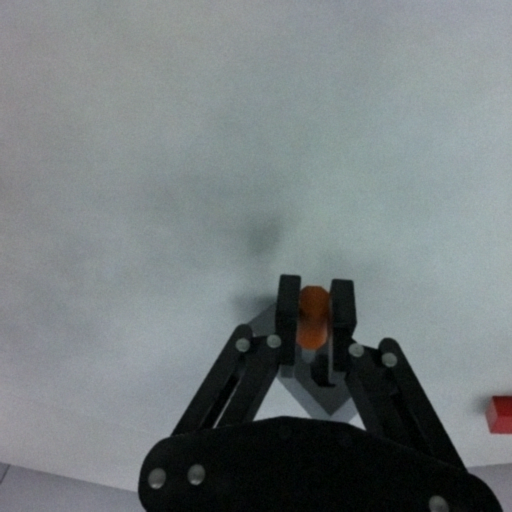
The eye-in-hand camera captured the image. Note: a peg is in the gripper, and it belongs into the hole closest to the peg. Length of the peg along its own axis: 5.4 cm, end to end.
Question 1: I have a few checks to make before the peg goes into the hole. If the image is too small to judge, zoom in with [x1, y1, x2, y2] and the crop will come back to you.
[240, 290, 370, 420]
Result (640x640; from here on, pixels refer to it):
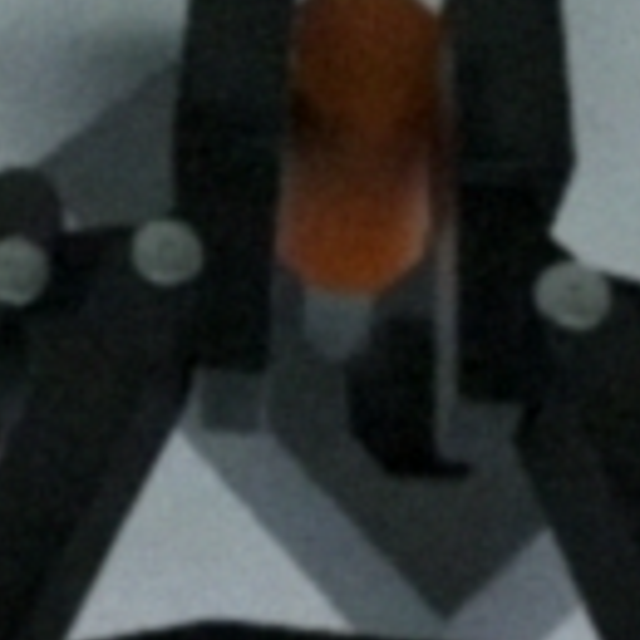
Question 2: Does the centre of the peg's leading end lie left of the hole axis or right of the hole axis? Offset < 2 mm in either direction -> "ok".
Left
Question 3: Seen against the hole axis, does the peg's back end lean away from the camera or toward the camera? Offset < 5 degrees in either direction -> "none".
none
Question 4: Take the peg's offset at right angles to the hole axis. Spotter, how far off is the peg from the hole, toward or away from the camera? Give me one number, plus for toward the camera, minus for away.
-4 mm
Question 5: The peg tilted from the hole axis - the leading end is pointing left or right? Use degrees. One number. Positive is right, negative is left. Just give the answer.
-5.1
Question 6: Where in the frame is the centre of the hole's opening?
[425, 394]
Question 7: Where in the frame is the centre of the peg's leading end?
[333, 352]
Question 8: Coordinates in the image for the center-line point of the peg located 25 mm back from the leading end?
[345, 230]
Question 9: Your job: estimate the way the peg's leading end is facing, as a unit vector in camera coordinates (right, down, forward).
[0.06, 0.65, 0.76]
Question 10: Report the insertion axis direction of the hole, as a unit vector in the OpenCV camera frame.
[0.15, 0.65, 0.74]
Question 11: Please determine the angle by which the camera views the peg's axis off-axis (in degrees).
24.6
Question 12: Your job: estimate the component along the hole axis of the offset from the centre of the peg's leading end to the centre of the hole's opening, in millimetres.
2
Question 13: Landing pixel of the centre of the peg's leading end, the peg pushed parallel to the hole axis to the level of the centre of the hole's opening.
[334, 361]
